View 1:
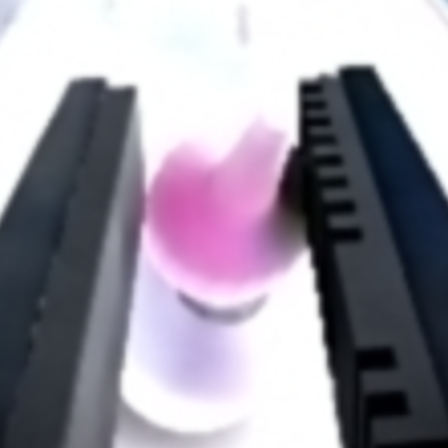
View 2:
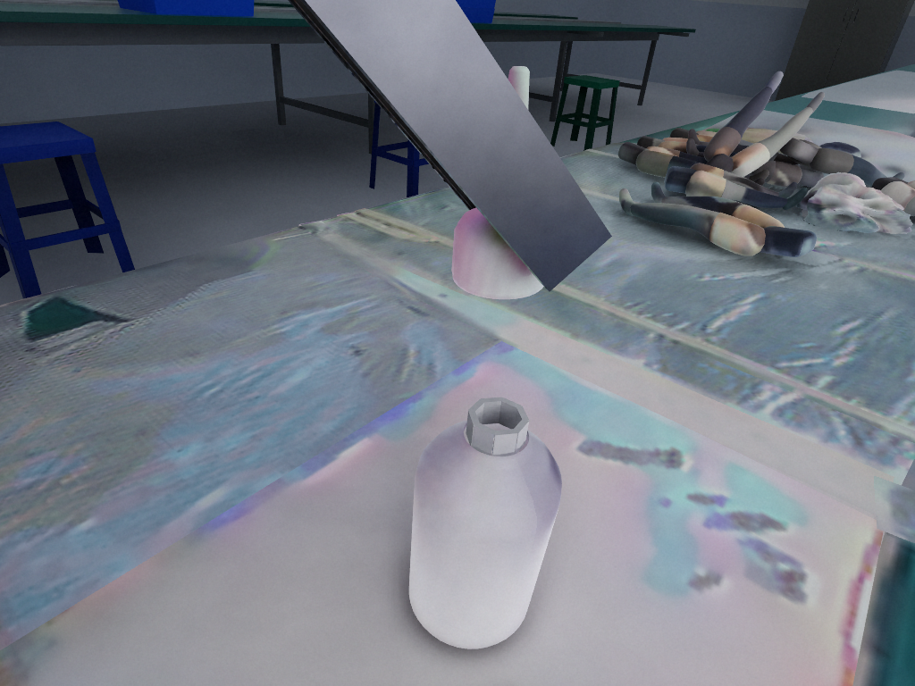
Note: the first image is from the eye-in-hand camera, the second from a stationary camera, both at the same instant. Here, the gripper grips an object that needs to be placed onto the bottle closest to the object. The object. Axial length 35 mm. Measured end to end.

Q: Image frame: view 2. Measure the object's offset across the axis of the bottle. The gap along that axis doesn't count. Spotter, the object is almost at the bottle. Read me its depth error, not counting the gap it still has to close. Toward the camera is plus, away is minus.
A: +1.0 mm
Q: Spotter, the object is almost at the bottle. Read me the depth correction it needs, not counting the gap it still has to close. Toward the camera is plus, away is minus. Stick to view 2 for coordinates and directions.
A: -1.0 mm
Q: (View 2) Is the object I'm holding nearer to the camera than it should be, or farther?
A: It's nearer than it should be.
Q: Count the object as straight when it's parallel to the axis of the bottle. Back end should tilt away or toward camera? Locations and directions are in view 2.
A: away
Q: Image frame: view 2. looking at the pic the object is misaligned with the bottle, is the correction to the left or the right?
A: to the right
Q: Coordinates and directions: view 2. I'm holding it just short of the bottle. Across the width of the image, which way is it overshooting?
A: To the left.
